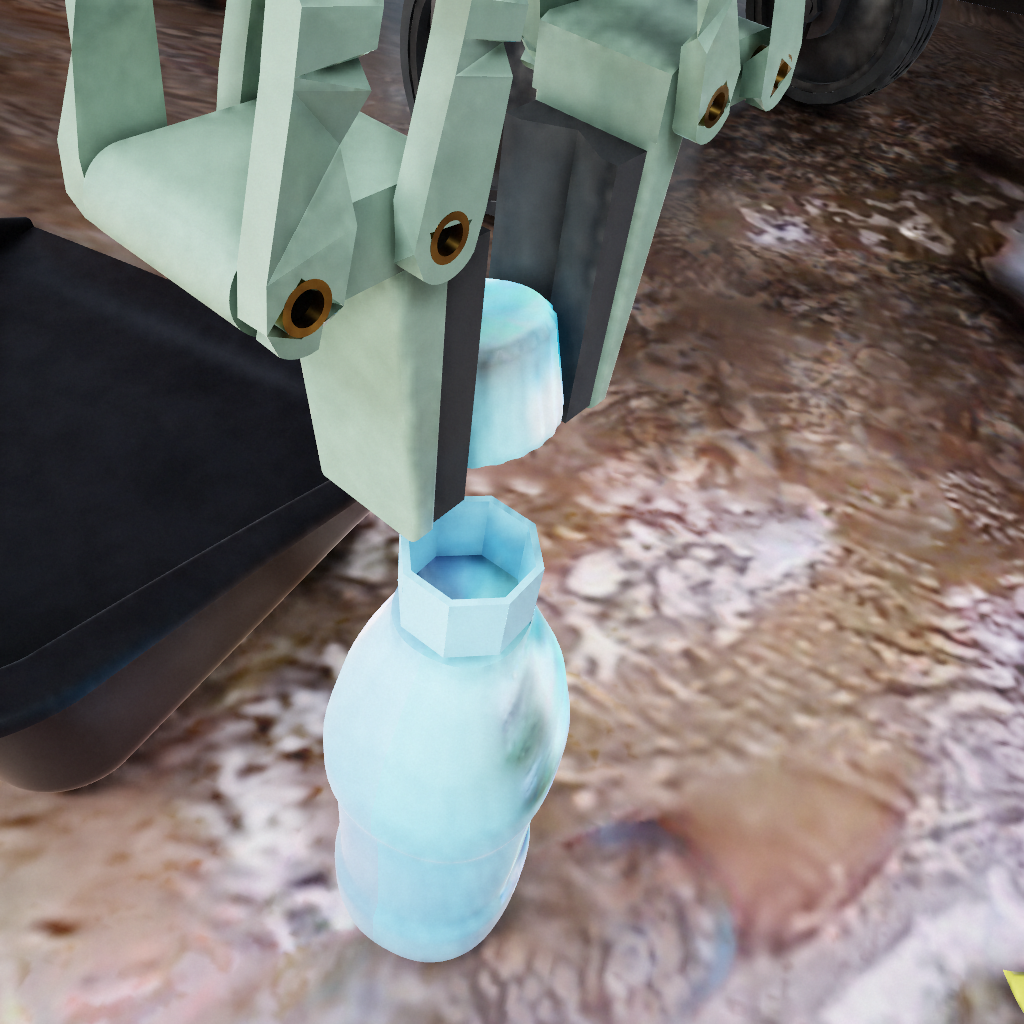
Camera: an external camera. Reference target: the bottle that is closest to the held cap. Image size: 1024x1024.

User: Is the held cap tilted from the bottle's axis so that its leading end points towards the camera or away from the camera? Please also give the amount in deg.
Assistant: towards, 9 deg
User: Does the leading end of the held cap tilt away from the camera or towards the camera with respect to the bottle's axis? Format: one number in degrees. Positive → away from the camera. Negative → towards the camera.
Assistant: -9
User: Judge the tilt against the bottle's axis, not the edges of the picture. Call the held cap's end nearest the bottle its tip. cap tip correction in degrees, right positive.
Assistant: -12
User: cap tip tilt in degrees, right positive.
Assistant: 12
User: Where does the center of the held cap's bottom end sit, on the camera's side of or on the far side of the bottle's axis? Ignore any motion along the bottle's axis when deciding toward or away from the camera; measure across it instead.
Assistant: far side
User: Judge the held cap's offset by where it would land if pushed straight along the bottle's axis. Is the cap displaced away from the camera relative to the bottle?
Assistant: Yes
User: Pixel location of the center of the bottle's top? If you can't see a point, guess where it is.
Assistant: x=471, y=547
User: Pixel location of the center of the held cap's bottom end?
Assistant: x=474, y=417
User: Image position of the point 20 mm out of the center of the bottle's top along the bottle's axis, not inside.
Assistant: x=482, y=469
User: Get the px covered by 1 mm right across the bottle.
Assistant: 5.6
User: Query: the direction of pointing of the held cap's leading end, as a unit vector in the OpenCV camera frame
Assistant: [0.07, 0.78, 0.63]
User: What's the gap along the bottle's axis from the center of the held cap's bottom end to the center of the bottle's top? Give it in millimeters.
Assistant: 15.3 mm
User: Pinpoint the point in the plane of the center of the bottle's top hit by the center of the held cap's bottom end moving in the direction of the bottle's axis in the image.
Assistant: x=467, y=476
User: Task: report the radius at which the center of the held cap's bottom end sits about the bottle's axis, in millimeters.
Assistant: 17.4 mm
